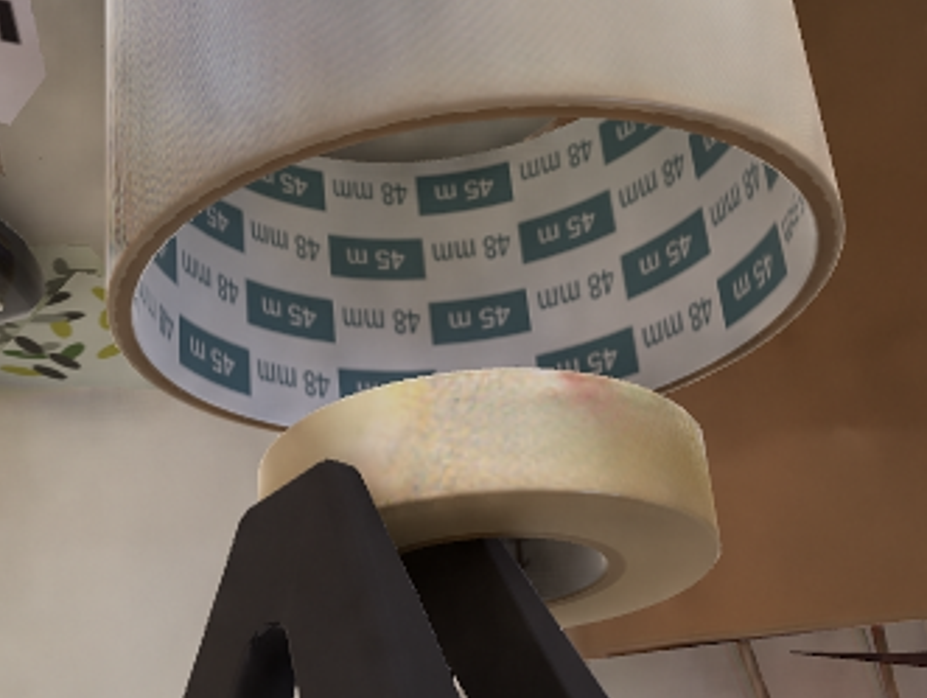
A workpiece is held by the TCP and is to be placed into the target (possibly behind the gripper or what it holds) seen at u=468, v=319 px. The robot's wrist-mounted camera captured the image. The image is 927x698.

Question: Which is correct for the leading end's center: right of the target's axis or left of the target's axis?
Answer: Left

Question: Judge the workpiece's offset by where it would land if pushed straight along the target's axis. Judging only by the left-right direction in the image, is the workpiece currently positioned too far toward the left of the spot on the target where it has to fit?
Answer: Yes

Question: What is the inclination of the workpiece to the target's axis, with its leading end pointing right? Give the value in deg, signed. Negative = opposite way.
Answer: 2

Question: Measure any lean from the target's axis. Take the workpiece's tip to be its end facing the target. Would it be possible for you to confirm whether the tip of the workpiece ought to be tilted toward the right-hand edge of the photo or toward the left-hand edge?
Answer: It ought to be tilted toward the left-hand edge.

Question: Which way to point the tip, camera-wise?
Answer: Toward the camera.

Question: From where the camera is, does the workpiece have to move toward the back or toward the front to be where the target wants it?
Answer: back

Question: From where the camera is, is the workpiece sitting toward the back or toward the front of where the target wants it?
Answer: front
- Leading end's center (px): (477, 469)
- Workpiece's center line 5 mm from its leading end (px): (481, 512)
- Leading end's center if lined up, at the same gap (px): (486, 472)
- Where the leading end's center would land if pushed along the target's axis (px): (459, 314)
